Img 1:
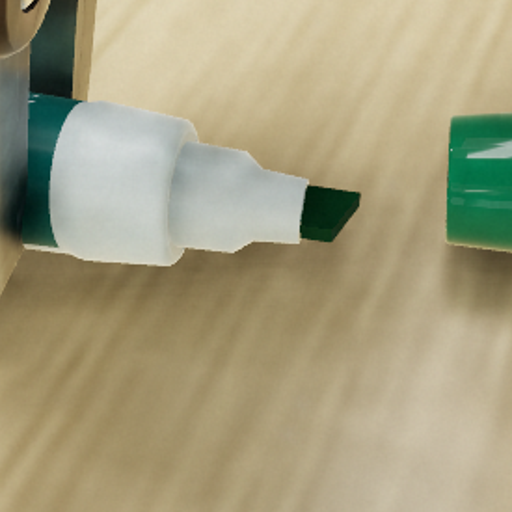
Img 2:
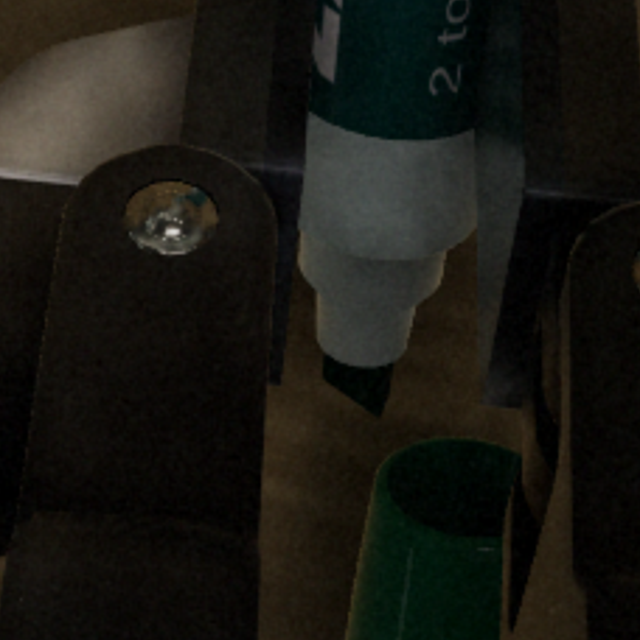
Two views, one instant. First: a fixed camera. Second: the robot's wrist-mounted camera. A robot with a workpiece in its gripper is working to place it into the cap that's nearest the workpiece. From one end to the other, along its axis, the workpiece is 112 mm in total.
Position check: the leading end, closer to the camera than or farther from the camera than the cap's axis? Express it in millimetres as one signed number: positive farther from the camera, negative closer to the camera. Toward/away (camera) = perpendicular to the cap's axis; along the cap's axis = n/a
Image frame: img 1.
-9

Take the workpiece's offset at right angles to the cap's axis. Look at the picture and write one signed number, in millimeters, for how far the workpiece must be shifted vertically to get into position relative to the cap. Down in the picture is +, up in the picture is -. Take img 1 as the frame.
-4 mm

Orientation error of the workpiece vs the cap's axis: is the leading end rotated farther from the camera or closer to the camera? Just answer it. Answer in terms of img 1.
farther

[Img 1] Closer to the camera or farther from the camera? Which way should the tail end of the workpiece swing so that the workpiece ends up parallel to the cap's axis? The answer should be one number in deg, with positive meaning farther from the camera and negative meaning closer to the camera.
5
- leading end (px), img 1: (358,211)
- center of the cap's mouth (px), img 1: (447,180)
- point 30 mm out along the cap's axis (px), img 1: (204,171)
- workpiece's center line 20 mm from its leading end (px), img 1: (177,184)
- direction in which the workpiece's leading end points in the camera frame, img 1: [0.99, 0.14, 0.09]
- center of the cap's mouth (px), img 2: (468,487)
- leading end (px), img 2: (366,401)
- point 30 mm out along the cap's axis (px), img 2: (502,155)
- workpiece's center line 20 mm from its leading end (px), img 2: (392,192)
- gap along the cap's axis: 10 mm
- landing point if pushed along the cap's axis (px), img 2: (357,509)
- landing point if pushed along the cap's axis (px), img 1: (446,214)

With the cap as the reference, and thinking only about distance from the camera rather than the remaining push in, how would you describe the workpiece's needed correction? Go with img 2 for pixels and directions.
Further from the camera

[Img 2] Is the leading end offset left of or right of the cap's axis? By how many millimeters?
9 mm left
